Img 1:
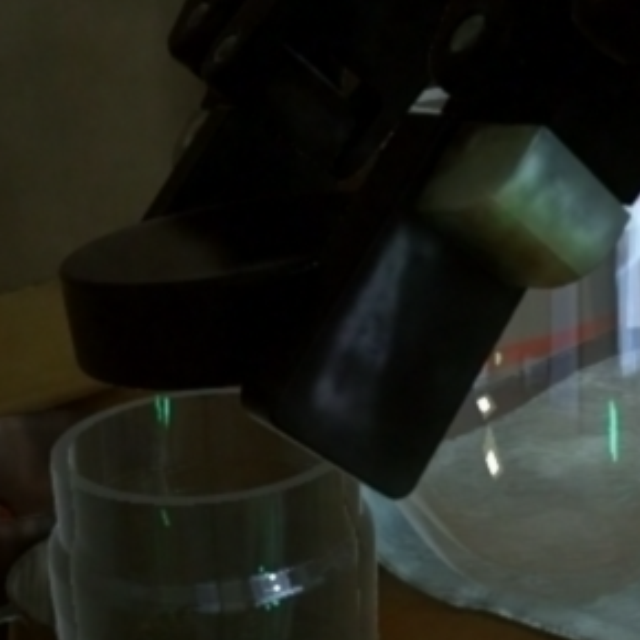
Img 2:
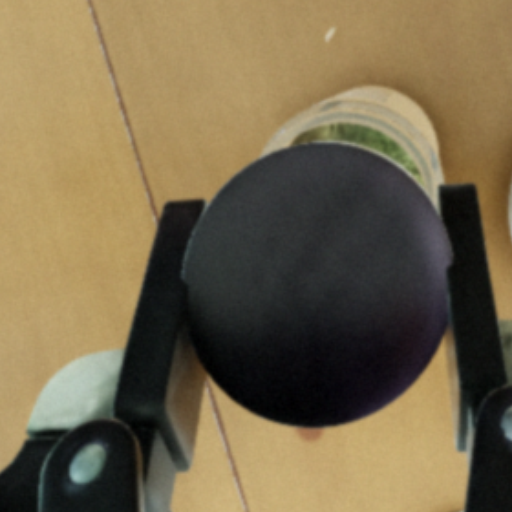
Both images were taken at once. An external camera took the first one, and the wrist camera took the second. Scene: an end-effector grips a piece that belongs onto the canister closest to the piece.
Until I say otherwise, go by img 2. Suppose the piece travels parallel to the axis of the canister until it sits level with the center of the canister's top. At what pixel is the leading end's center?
(334, 247)
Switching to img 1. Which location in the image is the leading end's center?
(254, 325)
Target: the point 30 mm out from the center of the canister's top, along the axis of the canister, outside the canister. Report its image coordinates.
(188, 203)
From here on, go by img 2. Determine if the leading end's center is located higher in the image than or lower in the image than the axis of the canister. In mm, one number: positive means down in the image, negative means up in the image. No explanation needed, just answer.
7.0
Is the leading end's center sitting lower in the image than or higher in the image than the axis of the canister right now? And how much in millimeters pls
Lower, 7.0 mm
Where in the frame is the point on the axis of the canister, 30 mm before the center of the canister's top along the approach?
(320, 250)
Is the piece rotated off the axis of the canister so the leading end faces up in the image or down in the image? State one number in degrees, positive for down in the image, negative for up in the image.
6
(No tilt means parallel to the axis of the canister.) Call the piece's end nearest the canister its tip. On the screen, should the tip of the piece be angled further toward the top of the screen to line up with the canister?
Yes
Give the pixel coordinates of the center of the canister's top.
(341, 210)
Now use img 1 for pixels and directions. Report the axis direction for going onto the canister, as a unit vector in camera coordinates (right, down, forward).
[0.04, 0.96, 0.29]
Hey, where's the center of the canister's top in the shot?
(206, 439)
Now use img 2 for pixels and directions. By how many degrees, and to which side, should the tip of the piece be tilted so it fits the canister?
2° to the right
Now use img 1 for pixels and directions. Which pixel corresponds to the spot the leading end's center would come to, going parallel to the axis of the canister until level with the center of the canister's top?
(261, 430)
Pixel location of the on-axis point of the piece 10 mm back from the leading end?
(240, 248)
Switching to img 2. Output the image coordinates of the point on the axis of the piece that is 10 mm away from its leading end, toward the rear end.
(320, 278)
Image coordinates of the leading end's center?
(325, 267)
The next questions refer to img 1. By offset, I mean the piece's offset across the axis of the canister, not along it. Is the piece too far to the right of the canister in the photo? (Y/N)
Y
